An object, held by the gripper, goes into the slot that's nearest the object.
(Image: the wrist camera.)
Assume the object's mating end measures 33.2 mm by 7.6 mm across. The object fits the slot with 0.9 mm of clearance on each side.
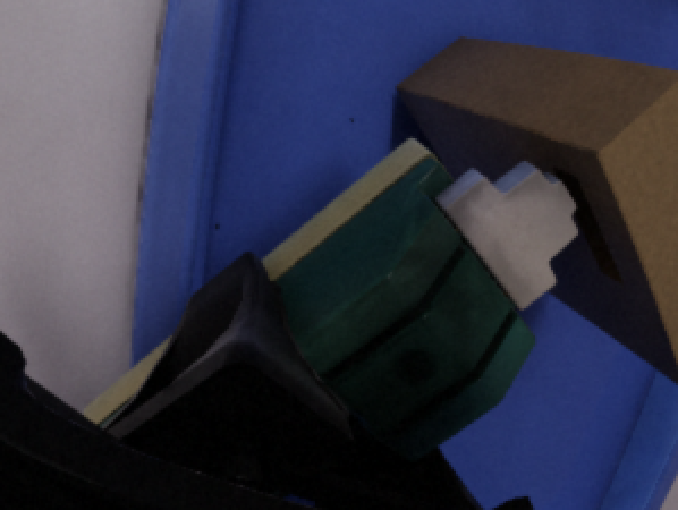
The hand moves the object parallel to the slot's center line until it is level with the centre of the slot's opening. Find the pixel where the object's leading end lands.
[571, 181]

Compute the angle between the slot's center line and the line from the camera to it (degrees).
70°

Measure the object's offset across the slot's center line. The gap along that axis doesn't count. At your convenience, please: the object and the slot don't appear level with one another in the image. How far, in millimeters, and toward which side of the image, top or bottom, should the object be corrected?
Toward the bottom, 10.9 mm

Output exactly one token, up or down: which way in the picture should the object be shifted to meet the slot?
down

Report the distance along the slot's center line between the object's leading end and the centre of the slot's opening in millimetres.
2.8 mm

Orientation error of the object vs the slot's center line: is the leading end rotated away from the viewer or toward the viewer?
toward

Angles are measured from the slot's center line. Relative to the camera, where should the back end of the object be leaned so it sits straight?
Toward the camera

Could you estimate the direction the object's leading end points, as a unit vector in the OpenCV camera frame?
[0.76, -0.62, -0.17]

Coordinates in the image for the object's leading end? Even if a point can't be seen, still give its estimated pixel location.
[562, 188]

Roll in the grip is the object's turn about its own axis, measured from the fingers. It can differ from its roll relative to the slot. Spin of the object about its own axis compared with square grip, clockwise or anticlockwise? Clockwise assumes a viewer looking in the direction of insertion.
anticlockwise

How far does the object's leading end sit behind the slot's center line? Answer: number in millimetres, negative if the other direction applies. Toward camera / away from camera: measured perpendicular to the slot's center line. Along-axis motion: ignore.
-10.3

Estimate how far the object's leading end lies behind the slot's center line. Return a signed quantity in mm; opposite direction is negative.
-10.3

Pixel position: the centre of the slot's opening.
[590, 228]

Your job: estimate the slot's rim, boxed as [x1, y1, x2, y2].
[551, 165, 624, 285]

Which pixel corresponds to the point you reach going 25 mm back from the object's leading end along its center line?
[476, 259]

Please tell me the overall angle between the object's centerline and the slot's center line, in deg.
10°
